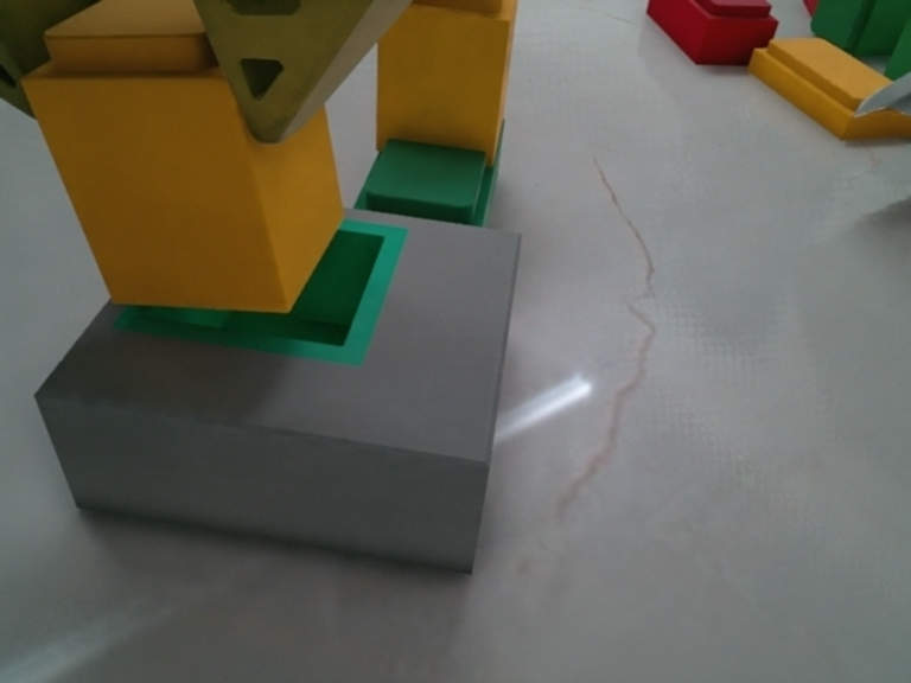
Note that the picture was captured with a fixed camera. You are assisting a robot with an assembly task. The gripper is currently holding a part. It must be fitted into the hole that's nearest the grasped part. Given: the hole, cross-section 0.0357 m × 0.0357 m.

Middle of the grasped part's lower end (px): [236, 257]
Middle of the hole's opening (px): [275, 272]
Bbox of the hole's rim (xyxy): [145, 211, 385, 346]
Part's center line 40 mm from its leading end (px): [171, 30]
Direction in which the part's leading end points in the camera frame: [0.07, 0.78, 0.62]
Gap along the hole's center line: 6.8 mm
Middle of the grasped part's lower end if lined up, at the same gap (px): [272, 243]
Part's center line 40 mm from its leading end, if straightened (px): [208, 35]
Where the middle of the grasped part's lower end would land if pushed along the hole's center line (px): [240, 287]

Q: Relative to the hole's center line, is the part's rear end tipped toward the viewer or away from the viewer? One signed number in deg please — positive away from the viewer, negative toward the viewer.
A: 5

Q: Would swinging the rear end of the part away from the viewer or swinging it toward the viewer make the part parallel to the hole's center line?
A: Toward

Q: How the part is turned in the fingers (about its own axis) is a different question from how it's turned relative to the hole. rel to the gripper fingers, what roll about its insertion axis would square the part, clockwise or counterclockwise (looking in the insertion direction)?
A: clockwise

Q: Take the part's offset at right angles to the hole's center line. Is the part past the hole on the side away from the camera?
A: No

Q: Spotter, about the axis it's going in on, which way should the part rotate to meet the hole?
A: Counterclockwise

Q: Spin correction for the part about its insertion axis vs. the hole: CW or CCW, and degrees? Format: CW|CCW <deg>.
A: CCW 2

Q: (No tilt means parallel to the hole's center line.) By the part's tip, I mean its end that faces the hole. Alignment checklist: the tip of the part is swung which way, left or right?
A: right

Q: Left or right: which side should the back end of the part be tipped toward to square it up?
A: Right

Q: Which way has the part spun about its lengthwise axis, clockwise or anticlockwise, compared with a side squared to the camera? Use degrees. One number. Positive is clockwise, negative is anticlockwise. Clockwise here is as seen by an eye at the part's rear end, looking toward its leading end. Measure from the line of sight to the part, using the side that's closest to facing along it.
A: 31
